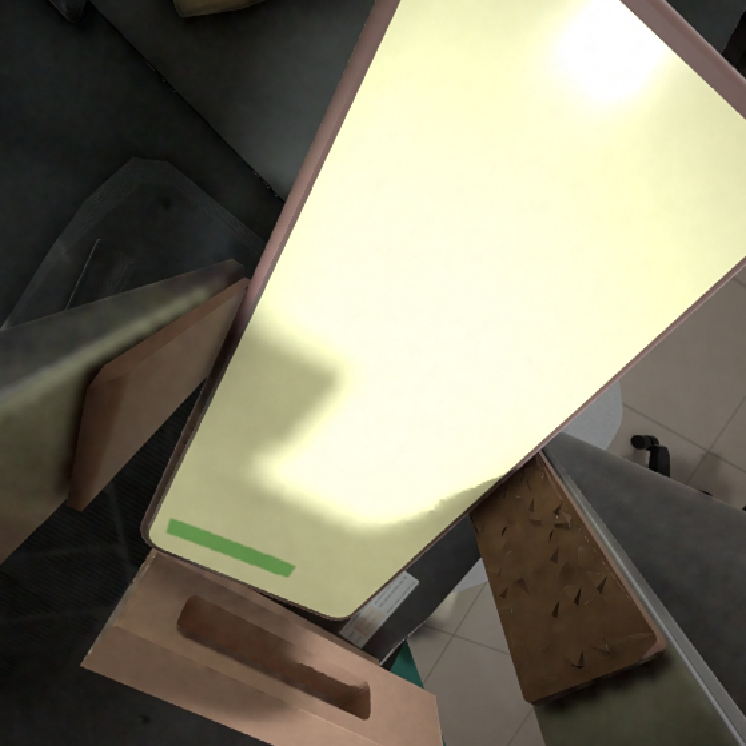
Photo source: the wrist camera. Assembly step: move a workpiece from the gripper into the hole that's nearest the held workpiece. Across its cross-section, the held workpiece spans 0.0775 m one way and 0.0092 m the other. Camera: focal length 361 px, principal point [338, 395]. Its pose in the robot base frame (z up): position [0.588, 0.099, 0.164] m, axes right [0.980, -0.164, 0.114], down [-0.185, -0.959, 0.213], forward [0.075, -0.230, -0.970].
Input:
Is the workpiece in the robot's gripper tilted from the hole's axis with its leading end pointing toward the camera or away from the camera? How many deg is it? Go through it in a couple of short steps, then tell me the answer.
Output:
If it were straight, the workpiece would be seen about 39° from end-on
It's seen about 34° from end-on
Its rear end leans 39 - 34 = 5° toward the camera, so its leading end points away from the camera
Answer: Away, 5 degrees
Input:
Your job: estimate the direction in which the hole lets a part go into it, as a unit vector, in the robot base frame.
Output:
[-0.70, -0.65, -0.29]
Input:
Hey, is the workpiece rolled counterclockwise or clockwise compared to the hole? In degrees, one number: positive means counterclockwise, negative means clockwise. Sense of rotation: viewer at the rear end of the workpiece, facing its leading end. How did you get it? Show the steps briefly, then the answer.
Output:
Across its leading end, its midline runs from [151, 537] to [333, 611]
Matched to the hole, that would run from [151, 536] to [333, 613]
So it's rolled about 1° counterclockwise
Answer: +1
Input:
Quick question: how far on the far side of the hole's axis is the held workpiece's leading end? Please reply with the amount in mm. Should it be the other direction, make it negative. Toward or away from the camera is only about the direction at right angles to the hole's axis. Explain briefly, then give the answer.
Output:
Leading end at [247, 576], hole at [283, 659]
Gap along the axis ≈ 17.5 mm
Pushed straight in, it lands at [222, 600]
Its miss has a component of 23.5 px toward the camera
Scale that way ≈ 2.58 px/mm
Offset = 23.5 / 2.58 = 9.1 mm
Answer: -9.1
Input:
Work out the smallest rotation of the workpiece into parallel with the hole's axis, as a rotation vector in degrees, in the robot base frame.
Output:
[0, 3, -7]
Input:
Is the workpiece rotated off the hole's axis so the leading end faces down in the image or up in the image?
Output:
Down
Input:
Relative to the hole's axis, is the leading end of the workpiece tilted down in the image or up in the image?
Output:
Down
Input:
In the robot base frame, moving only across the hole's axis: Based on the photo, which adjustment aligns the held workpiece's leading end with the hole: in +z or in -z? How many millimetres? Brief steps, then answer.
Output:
Move down in the image ≈ 28.7 mm, along [0.44, -0.72, 0.54]
Move away from the camera ≈ 9.1 mm, along [0.56, -0.24, -0.79]
z: 28.7 × 0.54 + 9.1 × -0.79 = 8.3 mm
Answer: +z, 8.3 mm
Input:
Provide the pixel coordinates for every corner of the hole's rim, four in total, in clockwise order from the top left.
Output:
[190, 592], [370, 681], [370, 723], [172, 631]
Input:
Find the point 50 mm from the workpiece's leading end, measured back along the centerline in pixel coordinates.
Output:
[316, 485]
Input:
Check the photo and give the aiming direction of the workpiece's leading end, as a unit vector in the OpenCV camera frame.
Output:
[-0.50, 0.74, 0.45]
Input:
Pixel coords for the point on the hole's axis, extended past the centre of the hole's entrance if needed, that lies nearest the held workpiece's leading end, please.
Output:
[311, 638]
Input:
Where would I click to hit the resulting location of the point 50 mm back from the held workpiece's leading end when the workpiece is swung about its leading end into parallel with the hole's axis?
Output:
[335, 490]
